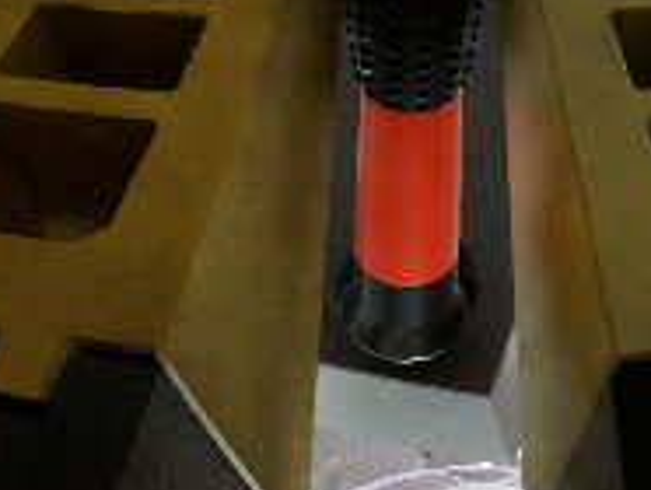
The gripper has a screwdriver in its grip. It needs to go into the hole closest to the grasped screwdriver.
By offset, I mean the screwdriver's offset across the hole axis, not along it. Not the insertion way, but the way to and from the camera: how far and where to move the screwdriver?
6.2 mm farther from the camera
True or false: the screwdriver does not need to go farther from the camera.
False
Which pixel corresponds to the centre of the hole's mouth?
(406, 285)
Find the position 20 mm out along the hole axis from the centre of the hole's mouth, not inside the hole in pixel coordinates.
(377, 206)
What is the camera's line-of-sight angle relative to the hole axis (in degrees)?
33
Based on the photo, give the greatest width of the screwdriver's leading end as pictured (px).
124
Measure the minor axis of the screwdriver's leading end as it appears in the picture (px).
97
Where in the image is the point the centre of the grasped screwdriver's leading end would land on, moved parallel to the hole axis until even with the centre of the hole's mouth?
(407, 323)
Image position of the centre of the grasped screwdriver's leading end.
(404, 315)
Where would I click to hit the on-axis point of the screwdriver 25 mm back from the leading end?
(407, 210)
